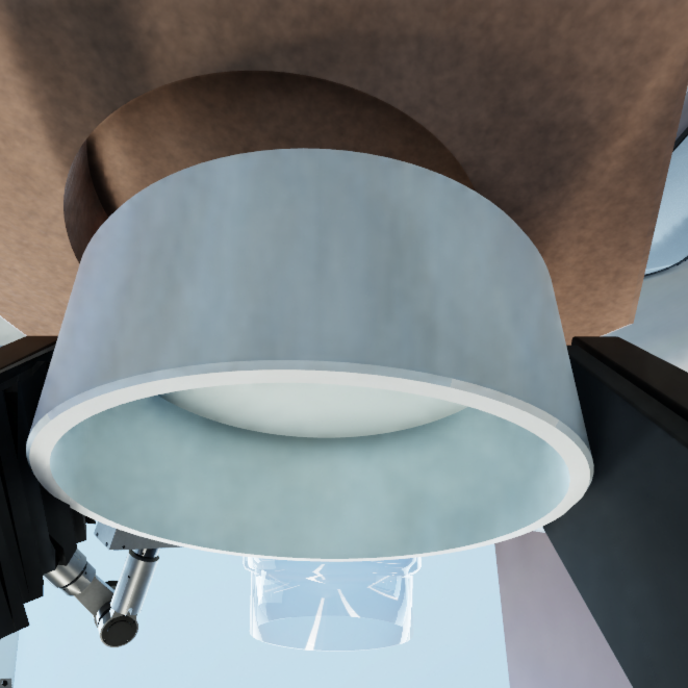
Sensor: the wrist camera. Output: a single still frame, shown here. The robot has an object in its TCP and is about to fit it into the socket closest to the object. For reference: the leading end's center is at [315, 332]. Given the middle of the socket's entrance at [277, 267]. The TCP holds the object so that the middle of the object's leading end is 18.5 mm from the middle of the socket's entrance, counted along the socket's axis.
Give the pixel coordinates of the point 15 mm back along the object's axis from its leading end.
[312, 419]
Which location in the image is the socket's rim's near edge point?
[283, 72]
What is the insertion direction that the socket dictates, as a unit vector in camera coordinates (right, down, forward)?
[0.03, -0.88, 0.48]
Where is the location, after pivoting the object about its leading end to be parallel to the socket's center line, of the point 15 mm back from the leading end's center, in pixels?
[311, 419]
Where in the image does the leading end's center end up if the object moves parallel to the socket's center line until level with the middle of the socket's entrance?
[319, 242]
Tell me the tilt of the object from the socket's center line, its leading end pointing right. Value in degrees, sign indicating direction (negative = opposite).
0
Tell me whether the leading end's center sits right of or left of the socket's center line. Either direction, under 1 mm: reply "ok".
Right
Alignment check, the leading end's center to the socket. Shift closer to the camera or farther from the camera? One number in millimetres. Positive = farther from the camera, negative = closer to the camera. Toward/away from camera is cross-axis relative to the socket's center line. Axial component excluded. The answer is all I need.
+7.0
